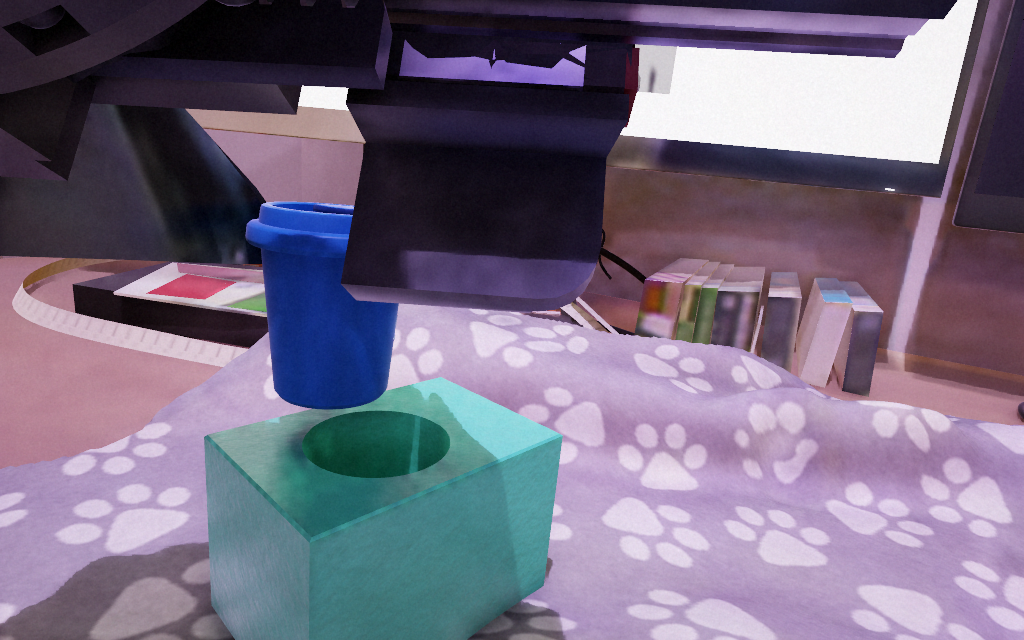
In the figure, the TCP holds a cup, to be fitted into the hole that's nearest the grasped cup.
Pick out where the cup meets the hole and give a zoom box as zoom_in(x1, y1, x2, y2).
zoom_in(160, 150, 630, 620)
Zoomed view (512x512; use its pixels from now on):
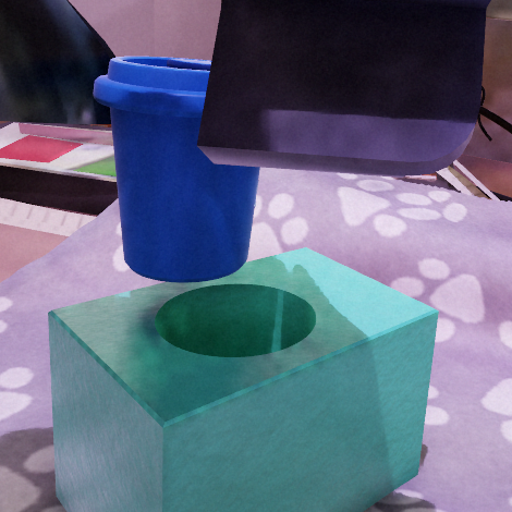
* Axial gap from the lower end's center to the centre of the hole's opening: 7.9 mm
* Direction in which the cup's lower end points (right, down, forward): [-0.10, 0.97, 0.24]
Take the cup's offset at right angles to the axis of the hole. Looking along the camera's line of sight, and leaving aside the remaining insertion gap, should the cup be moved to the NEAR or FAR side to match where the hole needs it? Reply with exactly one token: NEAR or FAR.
NEAR
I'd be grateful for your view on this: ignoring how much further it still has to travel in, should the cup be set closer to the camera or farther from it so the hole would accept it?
closer
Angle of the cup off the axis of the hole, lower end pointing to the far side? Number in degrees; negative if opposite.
-1
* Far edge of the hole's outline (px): (235, 283)
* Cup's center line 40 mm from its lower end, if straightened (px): (190, 86)
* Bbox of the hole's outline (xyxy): [154, 283, 315, 357]
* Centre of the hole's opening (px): (237, 315)
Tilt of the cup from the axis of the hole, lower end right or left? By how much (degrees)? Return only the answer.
0 deg
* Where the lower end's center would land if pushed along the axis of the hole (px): (187, 292)
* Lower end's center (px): (187, 261)
